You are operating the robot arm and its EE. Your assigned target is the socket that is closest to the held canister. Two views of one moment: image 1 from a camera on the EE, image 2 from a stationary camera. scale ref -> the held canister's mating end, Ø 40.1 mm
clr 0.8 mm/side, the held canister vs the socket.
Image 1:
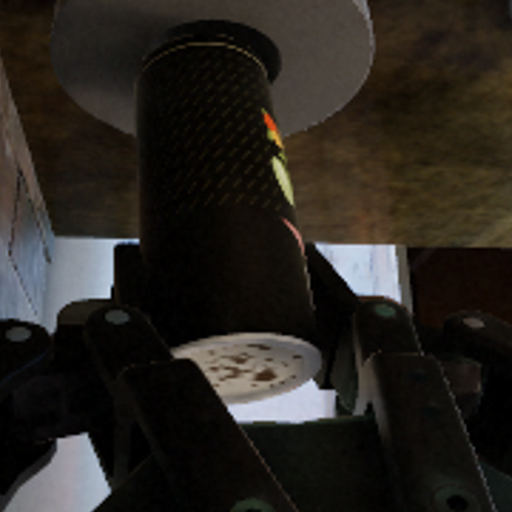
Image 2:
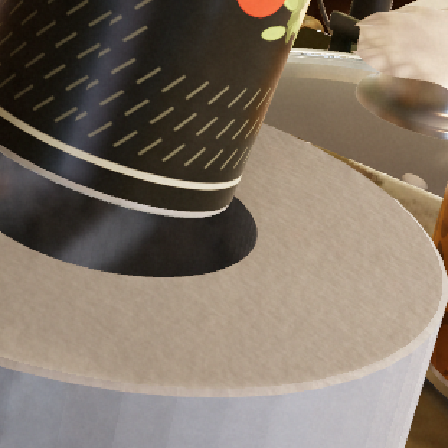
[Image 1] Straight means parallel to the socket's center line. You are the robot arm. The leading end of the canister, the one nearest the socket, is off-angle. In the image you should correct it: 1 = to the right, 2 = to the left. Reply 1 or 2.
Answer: 1
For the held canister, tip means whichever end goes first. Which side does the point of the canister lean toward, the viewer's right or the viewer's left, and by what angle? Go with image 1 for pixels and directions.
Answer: The viewer's left, 5°
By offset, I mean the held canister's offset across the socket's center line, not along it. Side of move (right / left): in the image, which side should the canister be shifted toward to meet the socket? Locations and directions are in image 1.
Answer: Right
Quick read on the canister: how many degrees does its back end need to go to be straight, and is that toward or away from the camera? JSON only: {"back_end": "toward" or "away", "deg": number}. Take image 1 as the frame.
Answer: {"back_end": "away", "deg": 10}
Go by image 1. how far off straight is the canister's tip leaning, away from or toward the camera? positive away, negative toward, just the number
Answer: +10°
